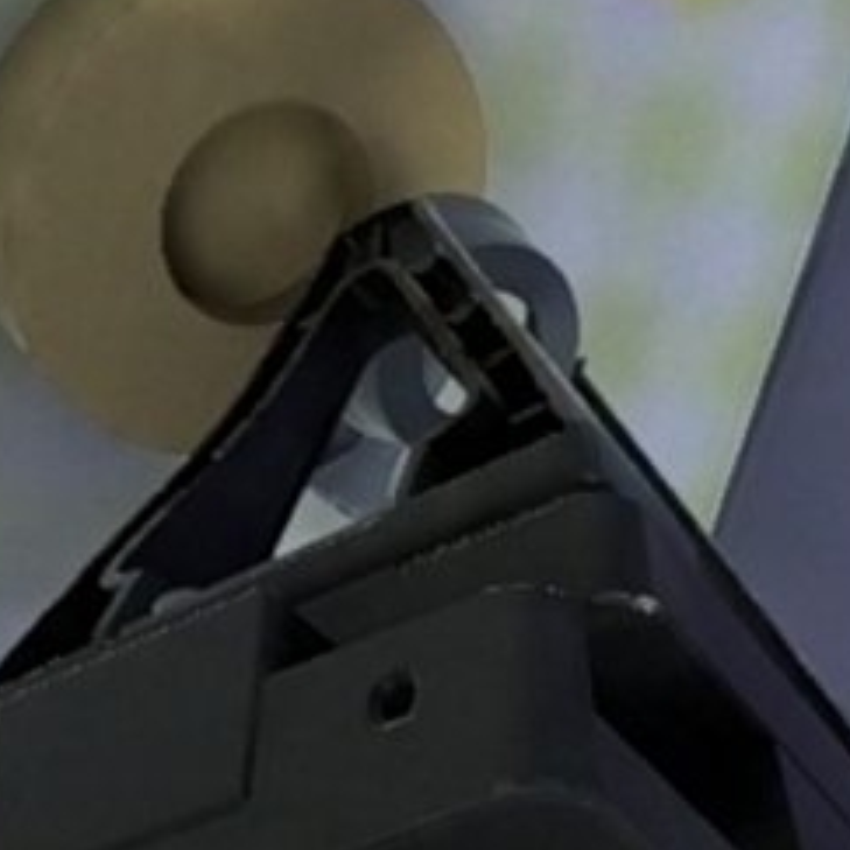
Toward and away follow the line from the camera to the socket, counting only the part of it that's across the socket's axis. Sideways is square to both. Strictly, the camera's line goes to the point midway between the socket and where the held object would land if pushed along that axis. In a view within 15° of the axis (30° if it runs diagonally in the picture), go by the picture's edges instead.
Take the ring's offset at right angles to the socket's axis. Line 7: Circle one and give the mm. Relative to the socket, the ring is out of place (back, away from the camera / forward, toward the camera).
Back, away from the camera, 7.1 mm

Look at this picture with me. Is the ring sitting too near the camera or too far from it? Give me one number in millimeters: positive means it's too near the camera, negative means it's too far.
-7.1 mm

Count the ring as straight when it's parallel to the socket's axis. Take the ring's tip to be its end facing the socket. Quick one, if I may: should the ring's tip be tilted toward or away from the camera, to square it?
Toward

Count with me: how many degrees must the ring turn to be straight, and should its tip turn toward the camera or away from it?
7 degrees, toward the camera.

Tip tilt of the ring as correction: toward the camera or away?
As correction, the tip should be tilted 7° toward the camera.
